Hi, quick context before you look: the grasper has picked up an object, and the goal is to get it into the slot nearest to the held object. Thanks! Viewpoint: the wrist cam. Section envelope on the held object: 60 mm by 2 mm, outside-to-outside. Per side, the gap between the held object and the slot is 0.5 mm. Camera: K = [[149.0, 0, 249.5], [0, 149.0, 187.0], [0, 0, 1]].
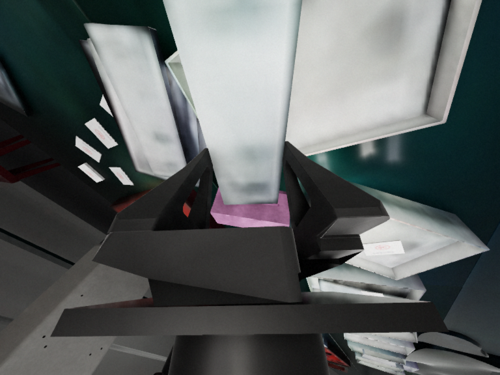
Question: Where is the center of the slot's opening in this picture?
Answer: [253, 201]
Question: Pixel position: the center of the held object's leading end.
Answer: [250, 203]
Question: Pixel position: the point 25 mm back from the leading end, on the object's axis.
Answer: [249, 188]
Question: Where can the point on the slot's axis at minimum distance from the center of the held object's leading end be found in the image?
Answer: [253, 199]
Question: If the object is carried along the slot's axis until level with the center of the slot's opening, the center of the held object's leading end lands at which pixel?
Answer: [250, 205]
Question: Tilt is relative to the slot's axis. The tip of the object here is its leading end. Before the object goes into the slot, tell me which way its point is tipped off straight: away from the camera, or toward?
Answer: Toward
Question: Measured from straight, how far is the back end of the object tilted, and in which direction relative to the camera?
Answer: 13°, away from the camera
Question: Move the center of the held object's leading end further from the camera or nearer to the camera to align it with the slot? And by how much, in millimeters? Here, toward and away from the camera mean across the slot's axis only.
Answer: 5.4 mm further
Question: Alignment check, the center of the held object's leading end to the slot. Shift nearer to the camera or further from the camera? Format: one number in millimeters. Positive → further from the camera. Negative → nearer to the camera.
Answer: 5.4
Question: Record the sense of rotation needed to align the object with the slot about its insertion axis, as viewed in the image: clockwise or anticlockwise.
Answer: clockwise
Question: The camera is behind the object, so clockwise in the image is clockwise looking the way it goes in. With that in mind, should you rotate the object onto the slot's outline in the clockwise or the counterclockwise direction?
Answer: Rotate it in the clockwise direction.
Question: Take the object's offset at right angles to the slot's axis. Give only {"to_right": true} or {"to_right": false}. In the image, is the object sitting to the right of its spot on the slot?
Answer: {"to_right": false}
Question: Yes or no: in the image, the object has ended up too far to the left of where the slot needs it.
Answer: Yes
